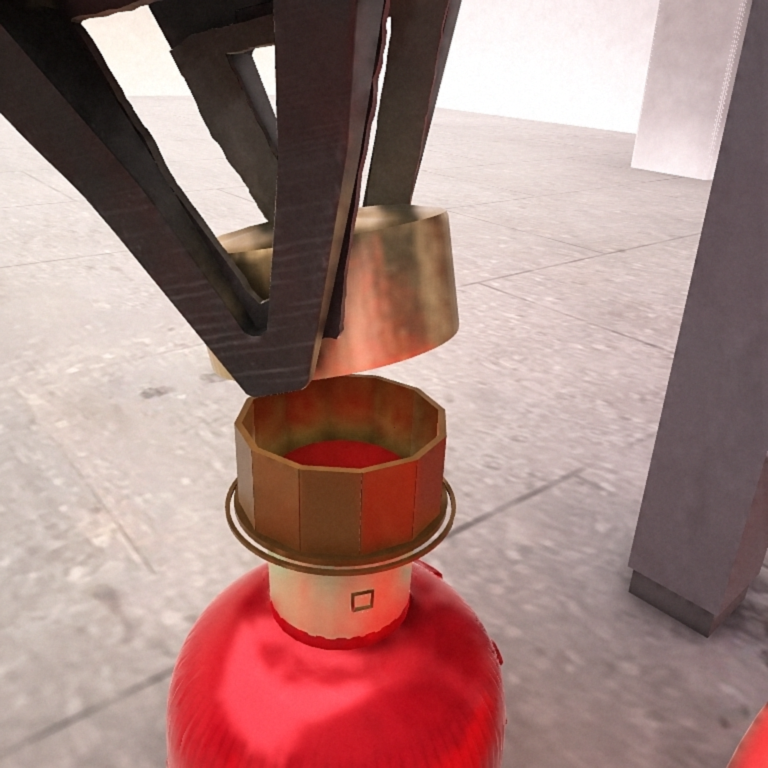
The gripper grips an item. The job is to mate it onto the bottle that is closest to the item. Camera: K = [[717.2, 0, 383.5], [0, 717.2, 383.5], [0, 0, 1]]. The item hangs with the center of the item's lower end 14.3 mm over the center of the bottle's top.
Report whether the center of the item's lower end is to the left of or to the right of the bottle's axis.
left

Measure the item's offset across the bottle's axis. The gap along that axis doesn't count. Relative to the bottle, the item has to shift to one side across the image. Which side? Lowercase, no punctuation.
right
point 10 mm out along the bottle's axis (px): (343, 369)

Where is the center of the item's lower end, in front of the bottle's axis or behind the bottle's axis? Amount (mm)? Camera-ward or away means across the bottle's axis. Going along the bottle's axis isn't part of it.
behind, 2 mm

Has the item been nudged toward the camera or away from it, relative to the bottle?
Away from it

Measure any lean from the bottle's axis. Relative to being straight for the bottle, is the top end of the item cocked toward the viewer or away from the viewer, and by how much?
Away from the viewer, 9.0°

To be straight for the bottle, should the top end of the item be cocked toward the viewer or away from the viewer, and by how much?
Toward the viewer, 9.0°

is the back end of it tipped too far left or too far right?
left

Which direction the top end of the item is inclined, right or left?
It is inclined to the left.
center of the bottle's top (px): (343, 415)
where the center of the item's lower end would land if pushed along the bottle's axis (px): (336, 410)
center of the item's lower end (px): (336, 344)
